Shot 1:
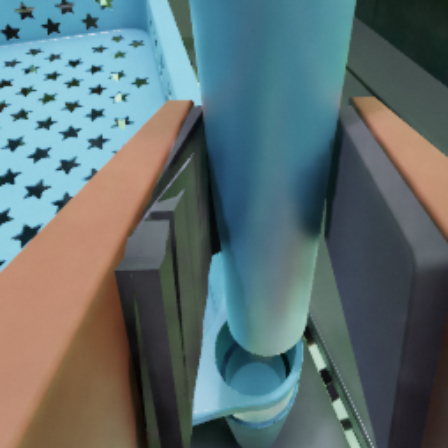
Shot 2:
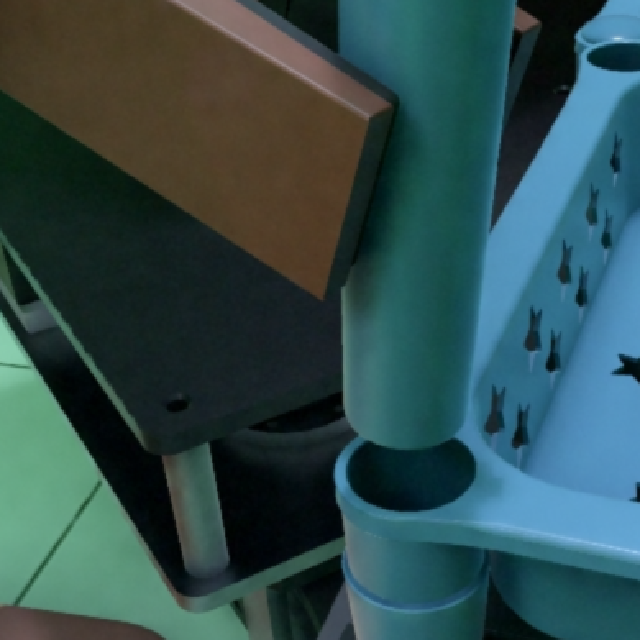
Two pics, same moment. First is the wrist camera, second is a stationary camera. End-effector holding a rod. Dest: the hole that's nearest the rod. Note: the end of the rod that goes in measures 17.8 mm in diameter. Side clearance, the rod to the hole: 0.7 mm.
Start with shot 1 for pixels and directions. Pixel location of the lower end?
(266, 316)

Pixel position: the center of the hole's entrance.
(255, 347)

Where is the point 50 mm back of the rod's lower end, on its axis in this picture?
(269, 140)

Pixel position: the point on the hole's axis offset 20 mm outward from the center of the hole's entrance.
(254, 310)

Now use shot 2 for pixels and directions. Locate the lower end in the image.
(405, 412)

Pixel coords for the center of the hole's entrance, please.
(411, 467)

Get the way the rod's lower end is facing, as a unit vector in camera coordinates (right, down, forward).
[-0.01, 0.77, 0.64]

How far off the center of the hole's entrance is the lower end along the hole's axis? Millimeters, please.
12.8 mm

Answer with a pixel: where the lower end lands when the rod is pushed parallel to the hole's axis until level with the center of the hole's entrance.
(409, 481)

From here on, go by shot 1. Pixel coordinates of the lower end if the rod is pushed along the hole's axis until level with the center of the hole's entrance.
(266, 339)

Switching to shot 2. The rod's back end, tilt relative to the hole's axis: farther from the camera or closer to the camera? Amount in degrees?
Closer, 4 deg

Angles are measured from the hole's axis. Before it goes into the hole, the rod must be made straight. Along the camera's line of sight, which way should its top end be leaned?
Away from the camera

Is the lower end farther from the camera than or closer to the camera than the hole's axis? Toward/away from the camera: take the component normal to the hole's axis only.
Closer

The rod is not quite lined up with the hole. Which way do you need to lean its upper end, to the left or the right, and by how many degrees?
To the left, 5°

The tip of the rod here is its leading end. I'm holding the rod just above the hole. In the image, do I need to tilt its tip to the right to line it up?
Yes

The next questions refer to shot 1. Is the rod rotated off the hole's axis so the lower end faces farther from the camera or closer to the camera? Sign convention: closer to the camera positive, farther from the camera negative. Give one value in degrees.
6
